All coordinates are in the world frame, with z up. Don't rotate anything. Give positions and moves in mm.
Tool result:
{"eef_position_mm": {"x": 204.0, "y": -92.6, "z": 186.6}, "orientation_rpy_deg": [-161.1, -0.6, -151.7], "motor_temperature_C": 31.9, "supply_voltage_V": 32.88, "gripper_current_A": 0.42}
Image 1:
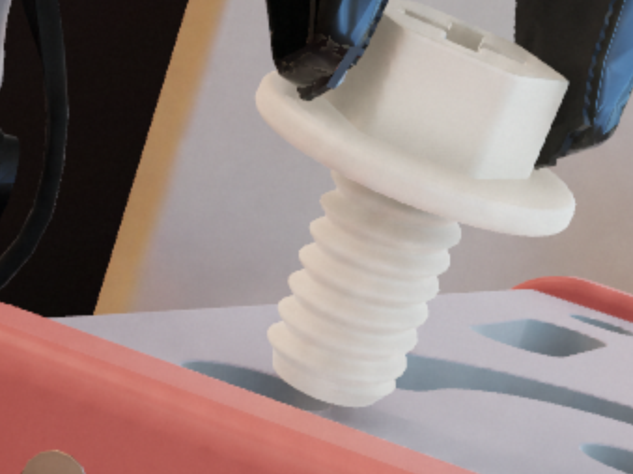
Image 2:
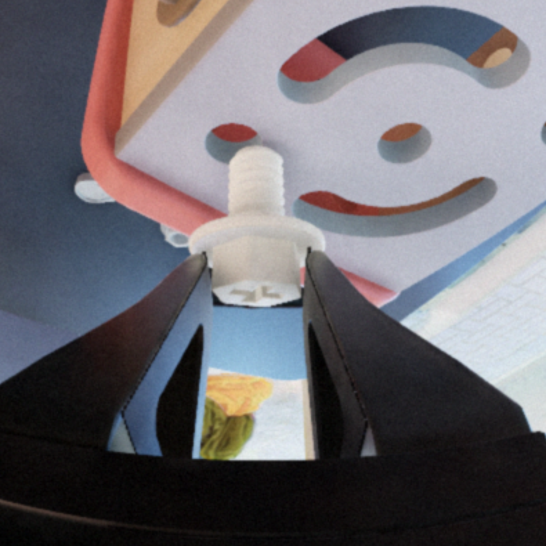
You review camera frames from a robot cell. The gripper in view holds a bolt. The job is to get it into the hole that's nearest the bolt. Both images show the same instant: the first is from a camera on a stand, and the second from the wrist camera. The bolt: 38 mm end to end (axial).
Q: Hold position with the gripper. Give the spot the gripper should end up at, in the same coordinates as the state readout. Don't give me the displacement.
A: {"x": 204.0, "y": -92.6, "z": 186.6}
